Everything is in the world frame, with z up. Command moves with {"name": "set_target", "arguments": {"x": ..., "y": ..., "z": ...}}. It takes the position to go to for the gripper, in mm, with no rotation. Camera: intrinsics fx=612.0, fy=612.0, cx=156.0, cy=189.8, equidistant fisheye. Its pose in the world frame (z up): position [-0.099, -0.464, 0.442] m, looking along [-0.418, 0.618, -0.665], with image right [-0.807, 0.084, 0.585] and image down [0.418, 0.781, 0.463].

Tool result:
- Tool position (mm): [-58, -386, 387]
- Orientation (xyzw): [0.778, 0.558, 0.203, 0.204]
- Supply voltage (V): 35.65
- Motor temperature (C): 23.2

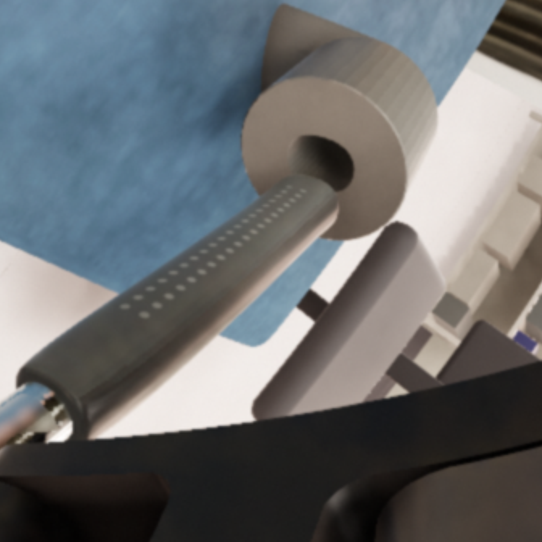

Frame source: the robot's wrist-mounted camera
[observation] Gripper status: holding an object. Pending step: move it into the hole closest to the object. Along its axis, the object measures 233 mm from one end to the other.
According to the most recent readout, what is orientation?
[0.778, 0.558, 0.203, 0.204]
